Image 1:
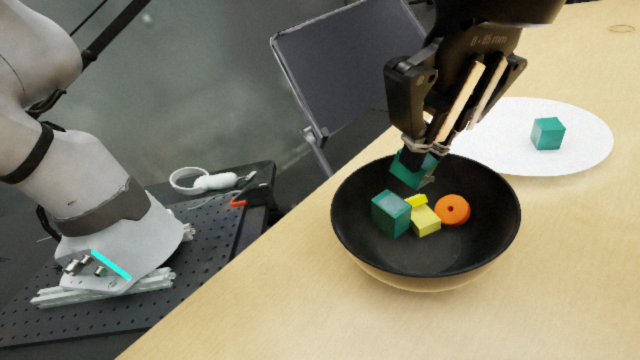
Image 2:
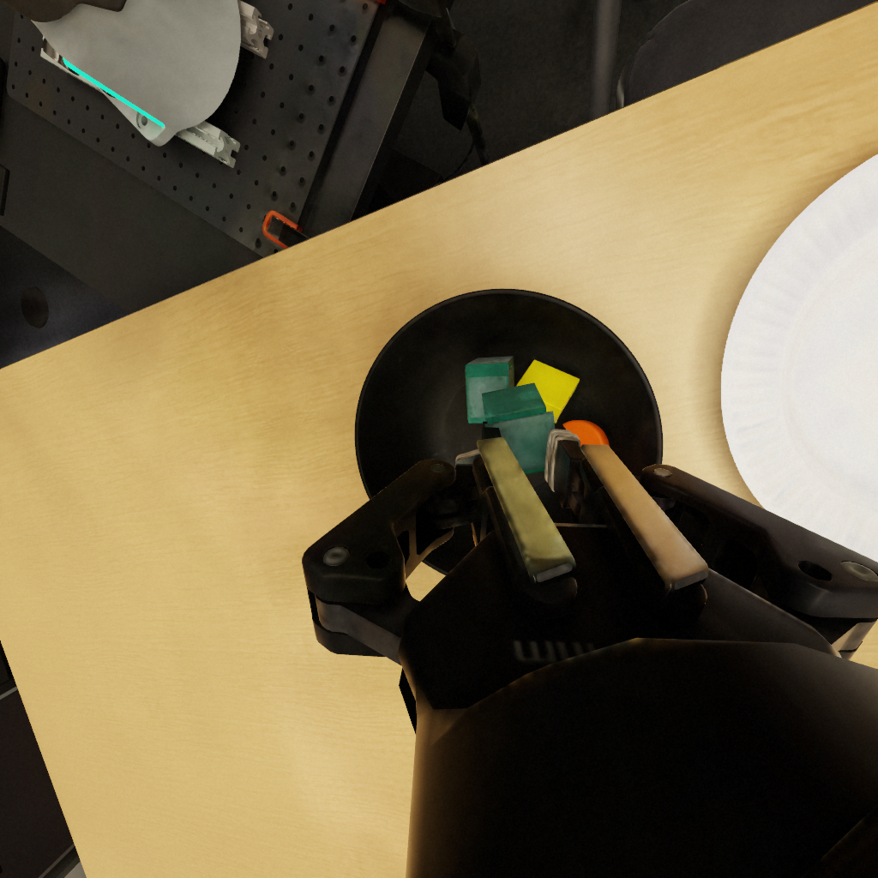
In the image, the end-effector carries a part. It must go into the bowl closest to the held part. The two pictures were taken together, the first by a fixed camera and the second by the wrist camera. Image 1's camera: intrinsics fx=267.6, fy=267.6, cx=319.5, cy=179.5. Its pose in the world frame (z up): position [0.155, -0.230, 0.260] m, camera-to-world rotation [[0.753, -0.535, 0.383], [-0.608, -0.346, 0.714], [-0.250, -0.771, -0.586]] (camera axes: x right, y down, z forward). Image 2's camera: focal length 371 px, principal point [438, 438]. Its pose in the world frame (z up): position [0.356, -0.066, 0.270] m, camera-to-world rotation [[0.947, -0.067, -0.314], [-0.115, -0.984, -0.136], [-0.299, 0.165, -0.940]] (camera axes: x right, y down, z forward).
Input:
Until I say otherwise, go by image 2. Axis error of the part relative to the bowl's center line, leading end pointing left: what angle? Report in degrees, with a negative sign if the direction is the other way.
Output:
14
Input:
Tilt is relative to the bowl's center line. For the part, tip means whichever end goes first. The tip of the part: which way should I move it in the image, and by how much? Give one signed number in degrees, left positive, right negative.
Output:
-14°
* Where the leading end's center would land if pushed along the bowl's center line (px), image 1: [409, 184]
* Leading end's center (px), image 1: [408, 176]
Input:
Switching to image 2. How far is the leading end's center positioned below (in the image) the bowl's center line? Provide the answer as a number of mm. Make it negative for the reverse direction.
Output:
-19.6
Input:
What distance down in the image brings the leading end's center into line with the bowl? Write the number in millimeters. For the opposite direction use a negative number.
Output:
19.6
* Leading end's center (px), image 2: [512, 417]
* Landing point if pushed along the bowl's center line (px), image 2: [514, 415]
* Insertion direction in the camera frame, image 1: [0.25, 0.77, 0.59]
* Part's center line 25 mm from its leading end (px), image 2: [519, 442]
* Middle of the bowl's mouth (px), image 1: [414, 199]
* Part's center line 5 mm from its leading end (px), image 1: [410, 172]
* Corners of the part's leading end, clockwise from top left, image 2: [481, 392], [534, 381], [541, 441], [493, 450]
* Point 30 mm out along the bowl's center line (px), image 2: [478, 461]
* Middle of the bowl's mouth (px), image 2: [489, 449]
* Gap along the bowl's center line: 11.0 mm
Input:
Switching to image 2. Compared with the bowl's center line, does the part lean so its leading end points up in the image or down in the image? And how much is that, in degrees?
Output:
Up, 20 deg
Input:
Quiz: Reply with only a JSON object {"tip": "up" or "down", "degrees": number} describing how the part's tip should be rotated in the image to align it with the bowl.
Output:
{"tip": "down", "degrees": 20}
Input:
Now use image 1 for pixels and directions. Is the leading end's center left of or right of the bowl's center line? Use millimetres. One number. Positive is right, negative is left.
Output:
-4.2
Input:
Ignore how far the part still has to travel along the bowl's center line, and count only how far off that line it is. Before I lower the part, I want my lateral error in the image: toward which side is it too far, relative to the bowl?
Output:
The left.
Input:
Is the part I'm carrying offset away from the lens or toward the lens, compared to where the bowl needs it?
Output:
It's offset away from the lens.
